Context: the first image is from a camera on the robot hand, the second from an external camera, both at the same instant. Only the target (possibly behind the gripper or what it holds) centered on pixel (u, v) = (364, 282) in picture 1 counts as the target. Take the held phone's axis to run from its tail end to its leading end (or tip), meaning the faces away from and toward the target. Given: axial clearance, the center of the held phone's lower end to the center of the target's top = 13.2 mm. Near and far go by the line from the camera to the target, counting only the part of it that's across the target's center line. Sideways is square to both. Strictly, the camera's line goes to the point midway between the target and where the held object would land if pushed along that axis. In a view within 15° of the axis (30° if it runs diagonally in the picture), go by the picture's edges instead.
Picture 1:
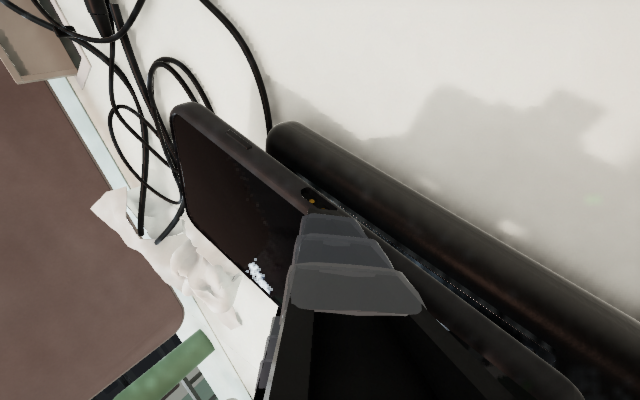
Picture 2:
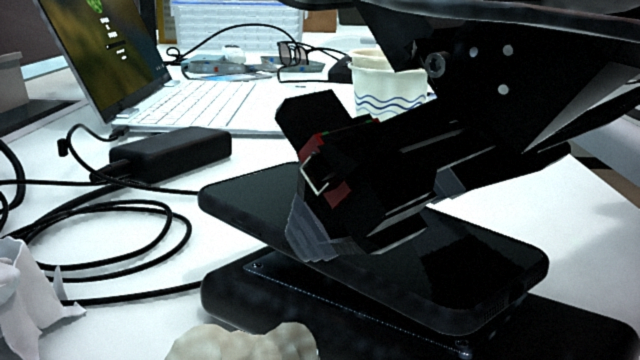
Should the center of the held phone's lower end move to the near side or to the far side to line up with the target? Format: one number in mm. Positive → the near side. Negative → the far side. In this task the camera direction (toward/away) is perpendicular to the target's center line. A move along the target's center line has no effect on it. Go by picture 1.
-4

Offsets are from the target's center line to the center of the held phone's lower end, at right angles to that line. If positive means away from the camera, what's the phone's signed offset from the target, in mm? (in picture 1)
-4 mm

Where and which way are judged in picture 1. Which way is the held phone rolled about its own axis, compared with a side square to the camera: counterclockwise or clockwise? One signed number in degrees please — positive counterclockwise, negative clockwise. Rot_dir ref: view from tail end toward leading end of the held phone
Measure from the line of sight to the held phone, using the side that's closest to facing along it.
+8.6

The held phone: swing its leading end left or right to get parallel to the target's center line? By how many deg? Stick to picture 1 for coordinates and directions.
3.4° right

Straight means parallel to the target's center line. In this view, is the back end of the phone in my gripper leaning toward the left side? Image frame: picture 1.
No

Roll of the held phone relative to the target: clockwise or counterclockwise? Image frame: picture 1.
clockwise

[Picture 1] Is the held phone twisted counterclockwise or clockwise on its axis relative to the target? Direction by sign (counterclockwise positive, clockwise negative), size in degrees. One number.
-6.1

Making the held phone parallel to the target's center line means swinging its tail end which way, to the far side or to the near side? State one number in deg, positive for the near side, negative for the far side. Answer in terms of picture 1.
+0.5
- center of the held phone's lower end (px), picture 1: [318, 265]
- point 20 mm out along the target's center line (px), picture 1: [339, 313]
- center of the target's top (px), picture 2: [379, 279]
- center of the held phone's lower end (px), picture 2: [356, 238]
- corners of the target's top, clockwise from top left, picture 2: [238, 267], [319, 228], [531, 292], [470, 357]
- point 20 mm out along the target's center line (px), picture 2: [381, 240]
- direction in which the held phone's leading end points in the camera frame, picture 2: [-0.05, 0.93, 0.35]
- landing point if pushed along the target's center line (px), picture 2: [356, 263]
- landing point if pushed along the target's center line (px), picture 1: [336, 248]
